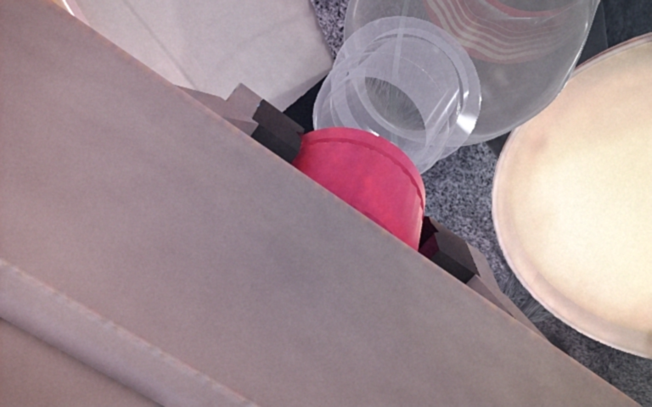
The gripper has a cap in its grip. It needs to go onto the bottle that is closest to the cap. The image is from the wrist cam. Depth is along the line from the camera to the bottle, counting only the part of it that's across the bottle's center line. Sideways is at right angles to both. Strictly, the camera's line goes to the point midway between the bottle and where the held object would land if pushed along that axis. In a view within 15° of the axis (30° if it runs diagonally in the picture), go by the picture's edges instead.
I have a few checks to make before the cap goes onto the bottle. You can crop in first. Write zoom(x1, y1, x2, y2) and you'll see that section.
zoom(160, 0, 550, 390)
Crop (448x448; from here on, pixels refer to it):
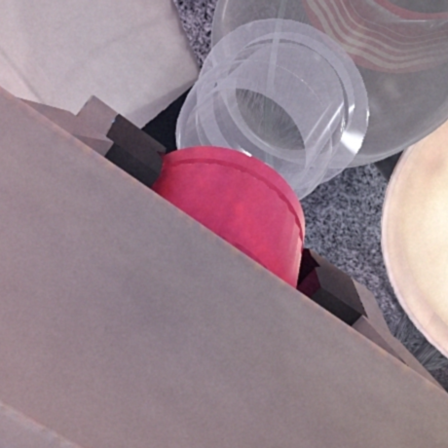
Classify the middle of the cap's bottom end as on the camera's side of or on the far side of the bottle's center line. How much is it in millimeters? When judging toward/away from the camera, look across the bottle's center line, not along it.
far side, 12.6 mm
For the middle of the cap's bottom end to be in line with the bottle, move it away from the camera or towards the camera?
towards
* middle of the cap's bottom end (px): (214, 223)
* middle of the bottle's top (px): (243, 150)
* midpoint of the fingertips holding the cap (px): (208, 226)
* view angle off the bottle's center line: 34 degrees
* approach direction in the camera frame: [0.43, -0.52, 0.74]
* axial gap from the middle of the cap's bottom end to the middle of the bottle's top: 4.4 mm
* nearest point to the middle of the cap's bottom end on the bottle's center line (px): (233, 161)
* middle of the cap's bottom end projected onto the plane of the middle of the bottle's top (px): (224, 211)
